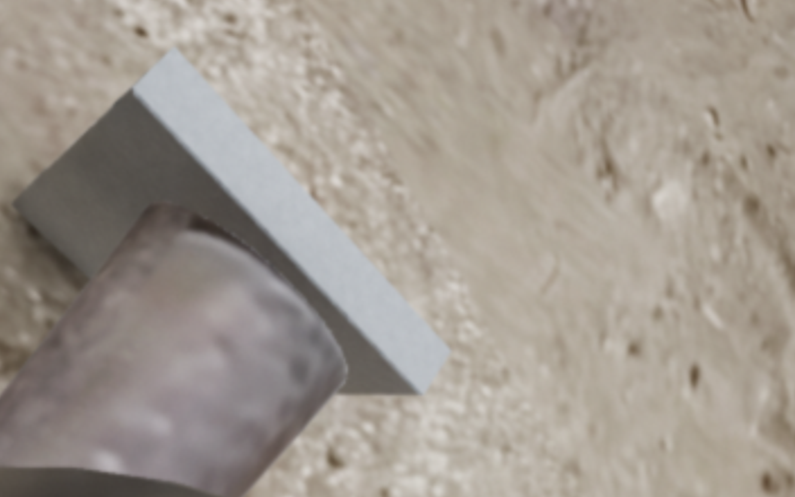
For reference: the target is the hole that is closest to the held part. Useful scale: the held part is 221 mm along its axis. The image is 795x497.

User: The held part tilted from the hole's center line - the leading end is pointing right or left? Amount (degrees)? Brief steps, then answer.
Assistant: Leading end at [245, 294]
30 mm back along its center line: [158, 402]
If it were straight, that would be at [160, 402]
The difference has a component of 1.7 px left
At about 4.99 px/mm, that's 1.7 / 4.99 = 0.3 mm
Its rear end leans asin(0.3 / 30) = 1° that way, so its leading end points right
Final answer: right, 1°
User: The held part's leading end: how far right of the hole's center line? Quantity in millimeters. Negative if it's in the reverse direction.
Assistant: 0.2
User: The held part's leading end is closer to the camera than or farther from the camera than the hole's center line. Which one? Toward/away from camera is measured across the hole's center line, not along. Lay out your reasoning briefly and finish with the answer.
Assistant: Leading end at [245, 294], hole at [248, 290]
Gap along the axis ≈ 15.4 mm
Pushed straight in, it lands at [285, 244]
Its miss has a component of 59.3 px closer to the camera
Scale that way ≈ 1.76 px/mm
Offset = 59.3 / 1.76 = 33.7 mm
Final answer: closer
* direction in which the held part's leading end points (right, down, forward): [0.58, -0.72, 0.38]
